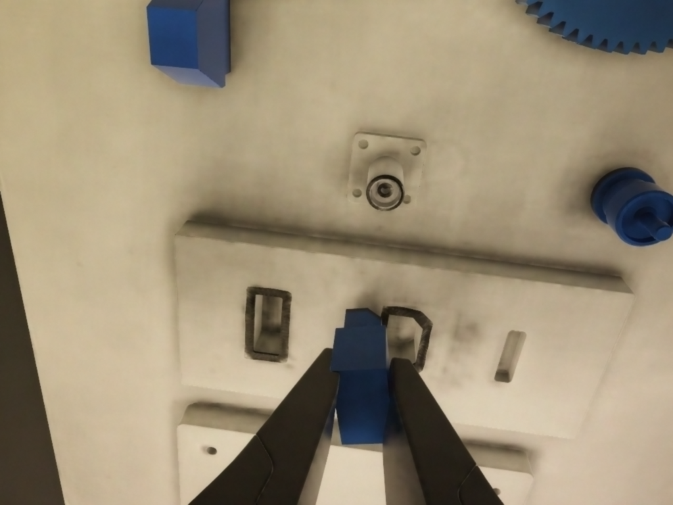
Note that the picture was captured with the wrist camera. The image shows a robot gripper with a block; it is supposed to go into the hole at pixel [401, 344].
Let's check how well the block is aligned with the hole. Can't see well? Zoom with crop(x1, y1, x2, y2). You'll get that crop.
crop(310, 250, 500, 440)
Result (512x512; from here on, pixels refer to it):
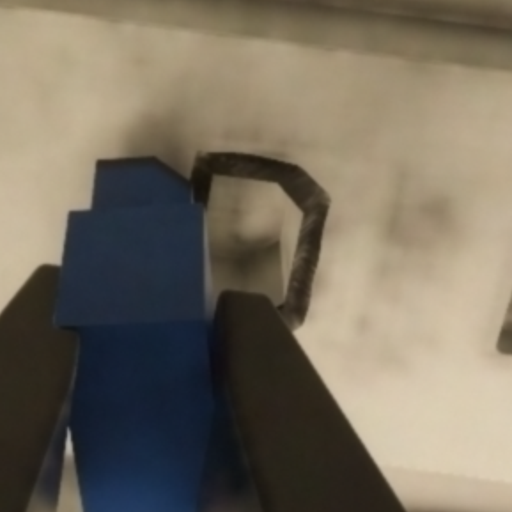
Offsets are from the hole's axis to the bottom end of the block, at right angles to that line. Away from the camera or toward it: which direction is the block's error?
Toward the camera.
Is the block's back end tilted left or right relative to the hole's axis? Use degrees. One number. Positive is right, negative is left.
1
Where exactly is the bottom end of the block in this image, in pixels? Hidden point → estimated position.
(151, 232)
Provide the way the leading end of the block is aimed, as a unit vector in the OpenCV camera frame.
[0.08, -0.45, 0.89]
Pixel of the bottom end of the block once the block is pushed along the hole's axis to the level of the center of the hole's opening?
(152, 212)
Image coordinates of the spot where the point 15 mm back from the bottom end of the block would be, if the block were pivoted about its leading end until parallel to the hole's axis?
(145, 334)
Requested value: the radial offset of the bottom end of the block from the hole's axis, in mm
10.4
